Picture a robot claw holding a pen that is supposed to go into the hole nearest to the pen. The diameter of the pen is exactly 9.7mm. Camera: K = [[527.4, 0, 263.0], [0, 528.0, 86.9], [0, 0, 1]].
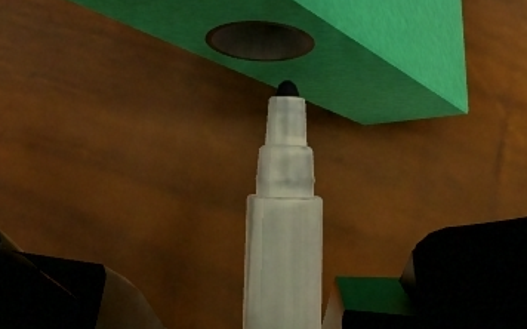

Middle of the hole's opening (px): (259, 43)
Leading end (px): (287, 80)
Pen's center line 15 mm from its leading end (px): (284, 196)
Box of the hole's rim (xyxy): [211, 23, 307, 59]
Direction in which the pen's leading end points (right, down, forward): [0.03, -0.99, 0.15]
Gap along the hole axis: 4 mm
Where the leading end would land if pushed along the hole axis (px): (288, 53)
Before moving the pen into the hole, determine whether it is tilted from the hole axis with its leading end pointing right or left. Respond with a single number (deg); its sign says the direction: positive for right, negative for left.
-1
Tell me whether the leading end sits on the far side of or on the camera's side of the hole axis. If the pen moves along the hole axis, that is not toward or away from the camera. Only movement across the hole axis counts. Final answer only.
Far side
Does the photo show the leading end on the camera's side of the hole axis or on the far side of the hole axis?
Far side
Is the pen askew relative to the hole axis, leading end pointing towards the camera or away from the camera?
Towards
